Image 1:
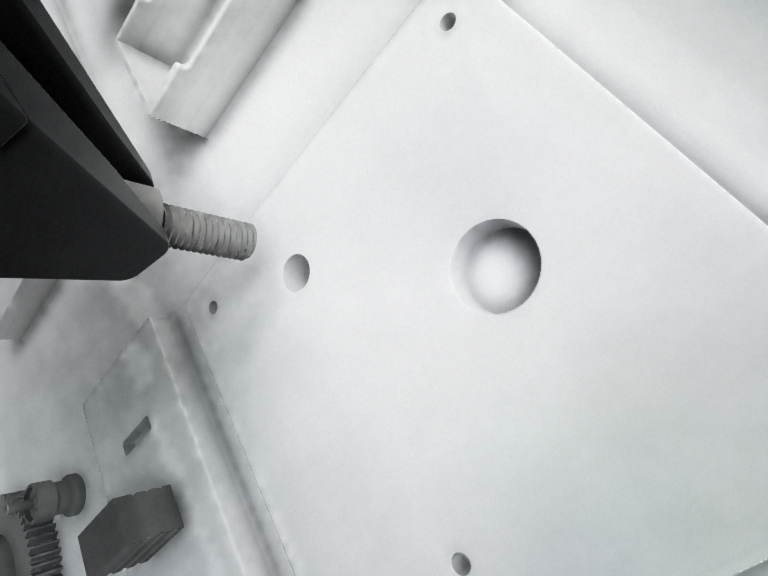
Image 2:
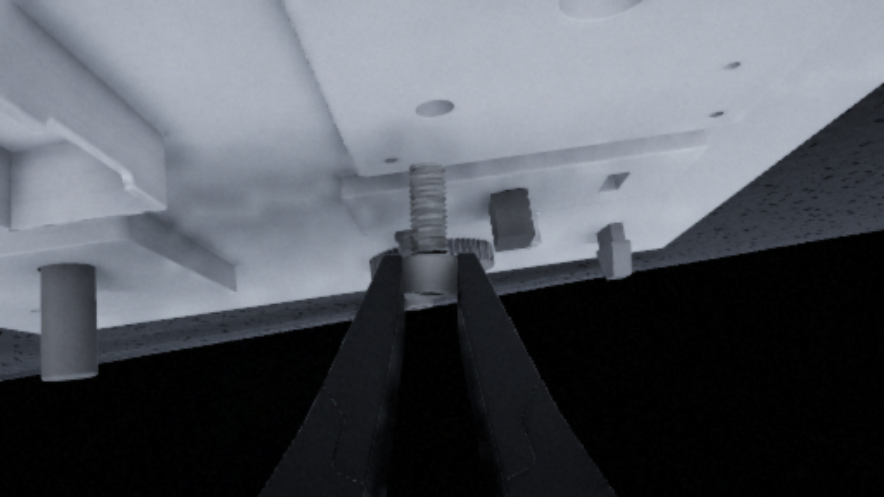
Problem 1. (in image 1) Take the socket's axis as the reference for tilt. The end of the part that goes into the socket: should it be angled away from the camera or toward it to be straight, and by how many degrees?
Away from the camera, 9°

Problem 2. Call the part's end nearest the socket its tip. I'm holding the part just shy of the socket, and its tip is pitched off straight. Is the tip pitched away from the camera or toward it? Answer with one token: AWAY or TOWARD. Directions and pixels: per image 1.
TOWARD

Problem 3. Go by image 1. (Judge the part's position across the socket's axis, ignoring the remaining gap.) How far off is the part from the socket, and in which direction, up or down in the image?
4.8 mm up

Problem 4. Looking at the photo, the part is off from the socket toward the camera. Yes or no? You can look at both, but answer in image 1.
No
